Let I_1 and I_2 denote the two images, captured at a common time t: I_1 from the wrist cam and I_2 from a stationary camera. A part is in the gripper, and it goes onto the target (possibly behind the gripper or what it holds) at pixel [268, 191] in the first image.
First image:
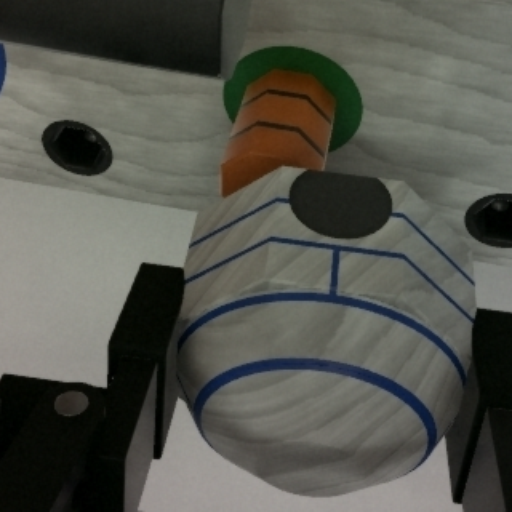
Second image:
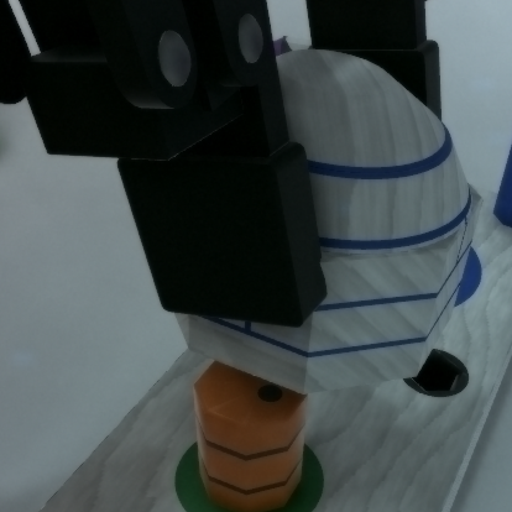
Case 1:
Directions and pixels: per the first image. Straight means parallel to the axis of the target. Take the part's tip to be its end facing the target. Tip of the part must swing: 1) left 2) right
2

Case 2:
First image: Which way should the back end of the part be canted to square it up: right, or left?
It should be canted left.

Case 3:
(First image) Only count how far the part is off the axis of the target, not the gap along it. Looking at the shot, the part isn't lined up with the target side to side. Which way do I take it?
Left

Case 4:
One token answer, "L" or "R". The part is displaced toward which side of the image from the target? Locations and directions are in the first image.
R

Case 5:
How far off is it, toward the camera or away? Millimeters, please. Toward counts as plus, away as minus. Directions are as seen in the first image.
-2.8 mm
